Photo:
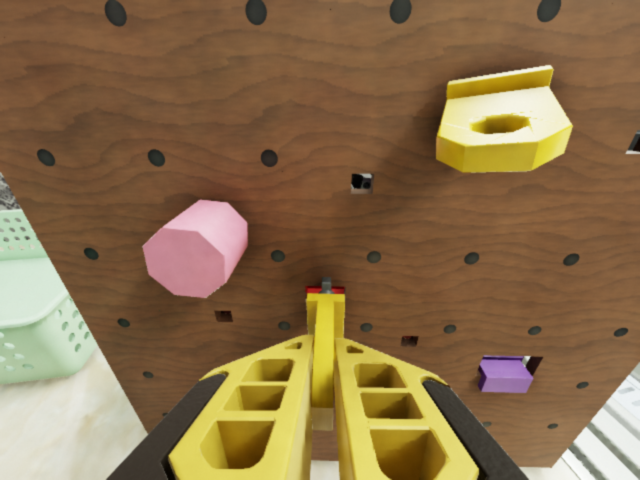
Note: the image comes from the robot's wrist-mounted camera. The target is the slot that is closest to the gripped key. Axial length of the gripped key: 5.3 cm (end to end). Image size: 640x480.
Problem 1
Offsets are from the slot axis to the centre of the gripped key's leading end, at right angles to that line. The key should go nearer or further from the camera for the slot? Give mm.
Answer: Further, 2.7 mm.

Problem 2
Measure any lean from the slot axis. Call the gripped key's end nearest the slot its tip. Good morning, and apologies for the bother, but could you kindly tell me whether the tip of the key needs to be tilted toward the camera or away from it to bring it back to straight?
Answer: Away

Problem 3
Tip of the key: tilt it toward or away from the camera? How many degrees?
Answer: Away, 2°
